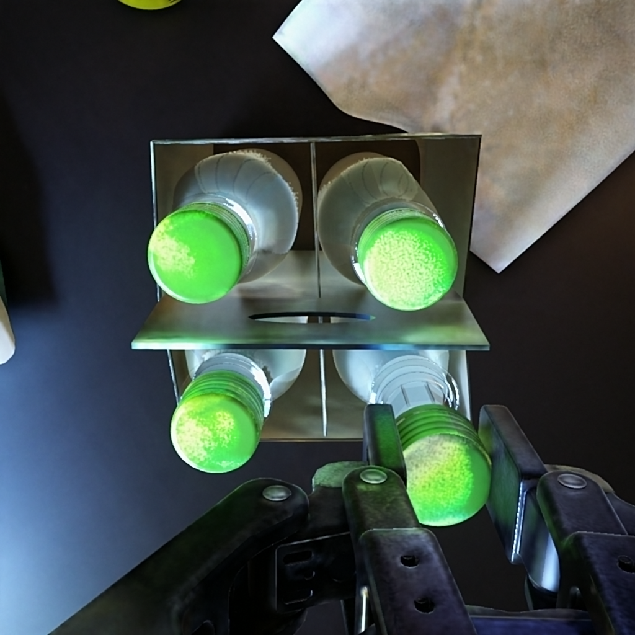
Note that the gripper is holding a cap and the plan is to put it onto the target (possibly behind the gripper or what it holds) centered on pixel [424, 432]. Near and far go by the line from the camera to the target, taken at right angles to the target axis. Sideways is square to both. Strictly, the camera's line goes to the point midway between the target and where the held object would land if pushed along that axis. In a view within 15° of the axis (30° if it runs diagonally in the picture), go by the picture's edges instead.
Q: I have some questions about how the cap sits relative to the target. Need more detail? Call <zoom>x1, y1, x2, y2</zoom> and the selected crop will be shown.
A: <zoom>340, 340, 540, 540</zoom>
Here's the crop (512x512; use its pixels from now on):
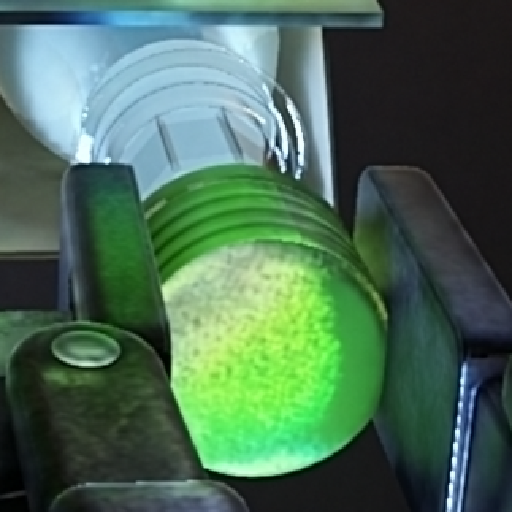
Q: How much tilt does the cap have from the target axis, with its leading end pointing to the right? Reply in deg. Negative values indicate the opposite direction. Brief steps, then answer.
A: Leading end at [229, 276]
10 mm back along its center line: [247, 324]
If it were straight, that would be at [246, 324]
The difference has a component of 1.1 px to the right
At about 10.25 px/mm, that's 1.1 / 10.25 = 0.1 mm
Its back end leans asin(0.1 / 10) = 1° that way, so its leading end points to the left
=> -1
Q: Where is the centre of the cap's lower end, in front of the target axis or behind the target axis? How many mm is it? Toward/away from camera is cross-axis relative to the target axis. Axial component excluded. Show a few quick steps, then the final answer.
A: Leading end at [229, 276], target at [215, 235]
Gap along the axis ≈ 13.3 mm
Pushed straight on, it lands at [209, 220]
Its miss has a component of 16.2 px toward the viewer
Scale that way ≈ 8.13 px/mm
Offset = 16.2 / 8.13 = 2.0 mm
=> 2.0 mm in front
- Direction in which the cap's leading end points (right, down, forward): [-0.01, -0.27, 0.96]
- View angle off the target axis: 28°
